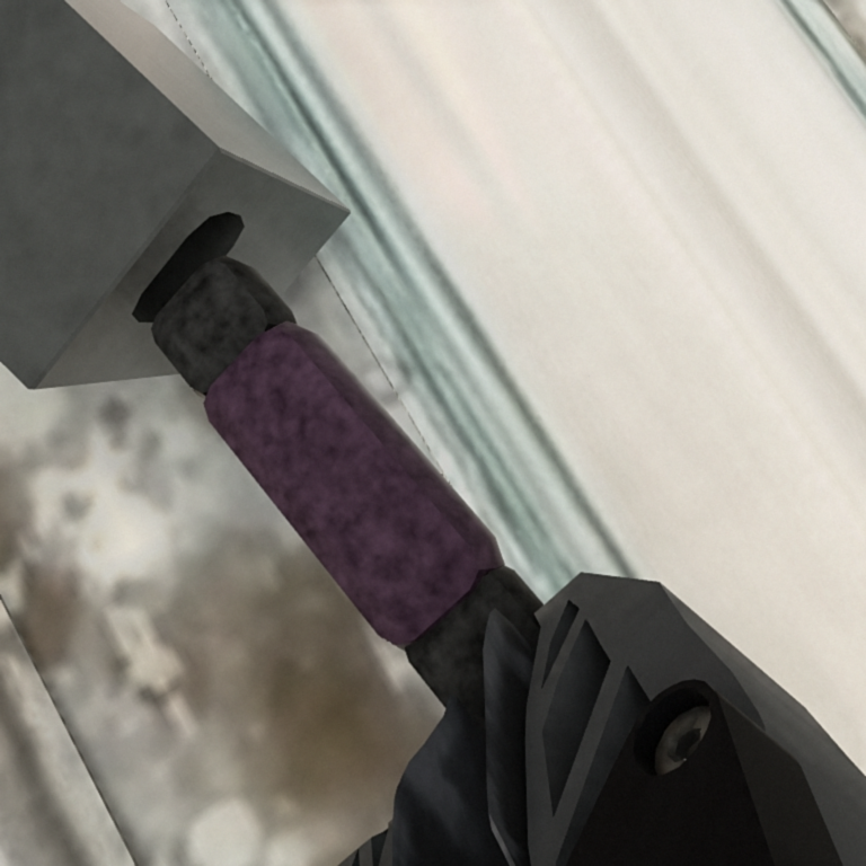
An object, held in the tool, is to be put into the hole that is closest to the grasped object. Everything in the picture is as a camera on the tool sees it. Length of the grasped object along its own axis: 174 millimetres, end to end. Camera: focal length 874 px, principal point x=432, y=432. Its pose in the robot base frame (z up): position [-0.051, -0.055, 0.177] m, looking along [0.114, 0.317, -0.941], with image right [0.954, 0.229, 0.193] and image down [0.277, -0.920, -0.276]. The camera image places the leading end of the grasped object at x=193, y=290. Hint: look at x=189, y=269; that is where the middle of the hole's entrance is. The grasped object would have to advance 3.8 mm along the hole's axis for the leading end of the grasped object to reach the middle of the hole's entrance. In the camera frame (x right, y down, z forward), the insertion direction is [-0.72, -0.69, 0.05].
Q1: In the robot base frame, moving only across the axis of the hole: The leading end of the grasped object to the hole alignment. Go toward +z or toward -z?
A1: -z
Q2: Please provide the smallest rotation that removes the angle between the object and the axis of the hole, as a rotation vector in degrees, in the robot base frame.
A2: [4, 7, 9]
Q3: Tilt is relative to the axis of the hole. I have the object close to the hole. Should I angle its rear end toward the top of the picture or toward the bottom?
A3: Top
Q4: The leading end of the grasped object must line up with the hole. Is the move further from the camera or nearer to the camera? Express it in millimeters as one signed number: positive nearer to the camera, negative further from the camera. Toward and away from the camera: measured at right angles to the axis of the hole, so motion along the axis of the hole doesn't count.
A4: -2.7
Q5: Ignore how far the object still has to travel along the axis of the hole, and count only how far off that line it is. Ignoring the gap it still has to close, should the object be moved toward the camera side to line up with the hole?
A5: No
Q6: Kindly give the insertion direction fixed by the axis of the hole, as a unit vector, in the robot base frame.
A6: [-0.87, 0.49, 0.00]
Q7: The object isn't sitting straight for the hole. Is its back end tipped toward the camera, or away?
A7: Toward
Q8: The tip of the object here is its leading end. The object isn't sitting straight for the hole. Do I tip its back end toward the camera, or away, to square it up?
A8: Away
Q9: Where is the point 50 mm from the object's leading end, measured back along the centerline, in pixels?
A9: x=404, y=547
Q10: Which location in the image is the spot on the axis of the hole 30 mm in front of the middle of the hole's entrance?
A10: x=330, y=404
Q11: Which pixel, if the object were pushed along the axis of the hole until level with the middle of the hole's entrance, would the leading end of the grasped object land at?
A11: x=175, y=273
